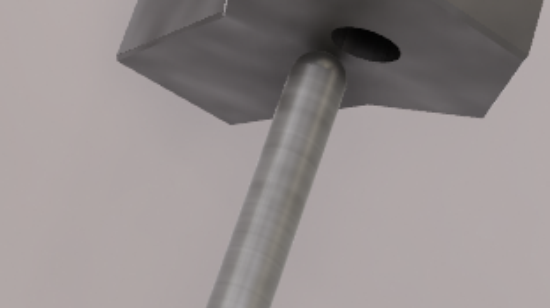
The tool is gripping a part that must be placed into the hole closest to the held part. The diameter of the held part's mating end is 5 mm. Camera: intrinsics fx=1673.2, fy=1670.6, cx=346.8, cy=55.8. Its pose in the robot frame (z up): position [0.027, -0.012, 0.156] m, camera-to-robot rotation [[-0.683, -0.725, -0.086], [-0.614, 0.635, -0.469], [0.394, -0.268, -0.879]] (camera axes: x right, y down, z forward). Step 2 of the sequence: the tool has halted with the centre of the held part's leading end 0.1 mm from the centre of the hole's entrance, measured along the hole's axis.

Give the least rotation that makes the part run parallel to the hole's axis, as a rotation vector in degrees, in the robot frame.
[0, 0, 1]

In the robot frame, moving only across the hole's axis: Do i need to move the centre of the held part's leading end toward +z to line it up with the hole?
Yes

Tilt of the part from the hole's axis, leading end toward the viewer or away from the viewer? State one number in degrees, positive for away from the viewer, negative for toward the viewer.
0

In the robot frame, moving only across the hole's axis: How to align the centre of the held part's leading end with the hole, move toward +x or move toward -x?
-x
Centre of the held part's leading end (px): [326, 54]
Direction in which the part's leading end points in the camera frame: [0.30, -0.87, 0.40]

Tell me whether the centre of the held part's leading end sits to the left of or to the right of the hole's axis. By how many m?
0.0029 m left

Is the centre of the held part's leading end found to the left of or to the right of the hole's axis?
Left

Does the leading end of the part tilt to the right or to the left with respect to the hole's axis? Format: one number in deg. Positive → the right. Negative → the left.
1
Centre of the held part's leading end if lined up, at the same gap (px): [365, 46]

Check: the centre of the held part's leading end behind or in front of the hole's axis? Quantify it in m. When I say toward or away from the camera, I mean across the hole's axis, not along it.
0.0043 m behind

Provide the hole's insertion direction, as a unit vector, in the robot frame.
[0.41, -0.91, 0.00]
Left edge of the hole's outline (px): [330, 33]
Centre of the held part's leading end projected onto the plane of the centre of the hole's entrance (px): [326, 53]
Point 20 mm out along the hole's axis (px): [295, 266]
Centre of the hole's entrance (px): [365, 45]
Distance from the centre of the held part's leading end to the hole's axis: 0.0052 m
